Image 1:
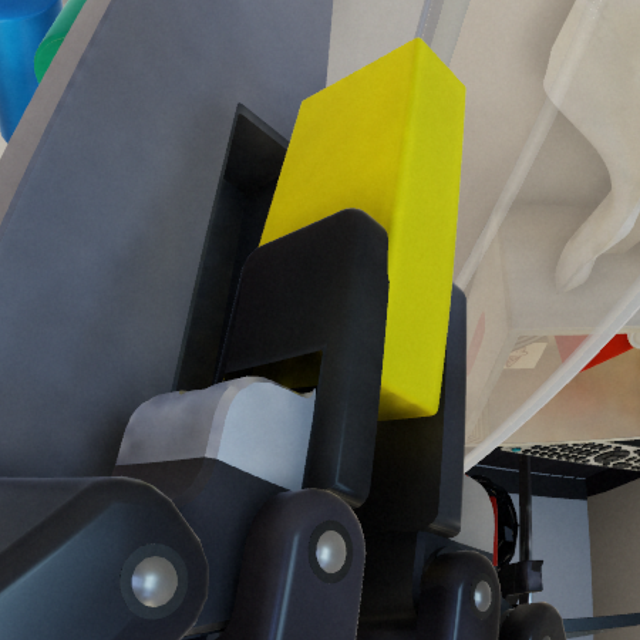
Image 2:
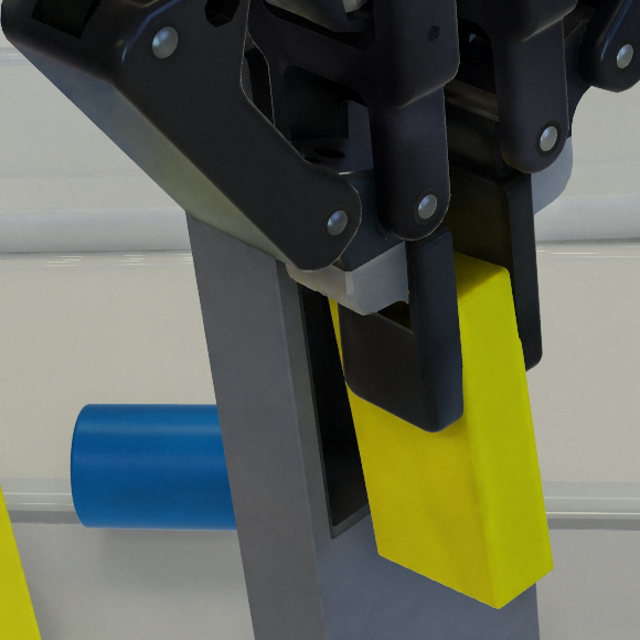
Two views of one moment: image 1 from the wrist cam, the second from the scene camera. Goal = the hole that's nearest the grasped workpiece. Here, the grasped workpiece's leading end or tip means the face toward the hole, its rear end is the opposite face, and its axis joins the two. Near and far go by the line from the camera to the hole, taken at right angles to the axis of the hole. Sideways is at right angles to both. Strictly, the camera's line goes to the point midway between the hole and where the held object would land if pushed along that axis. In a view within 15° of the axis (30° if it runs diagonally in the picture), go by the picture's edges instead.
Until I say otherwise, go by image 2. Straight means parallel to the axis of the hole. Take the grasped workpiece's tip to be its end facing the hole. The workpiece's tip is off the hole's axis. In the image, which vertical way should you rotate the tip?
Up
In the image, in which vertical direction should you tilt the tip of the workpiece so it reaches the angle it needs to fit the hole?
Up
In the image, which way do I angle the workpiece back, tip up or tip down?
Tip up
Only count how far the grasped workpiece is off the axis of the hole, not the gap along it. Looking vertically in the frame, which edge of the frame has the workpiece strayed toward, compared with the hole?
The bottom edge
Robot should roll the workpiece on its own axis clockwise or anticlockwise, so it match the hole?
anticlockwise
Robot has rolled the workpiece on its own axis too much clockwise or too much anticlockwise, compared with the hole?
clockwise
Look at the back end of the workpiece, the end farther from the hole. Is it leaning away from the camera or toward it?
Toward it
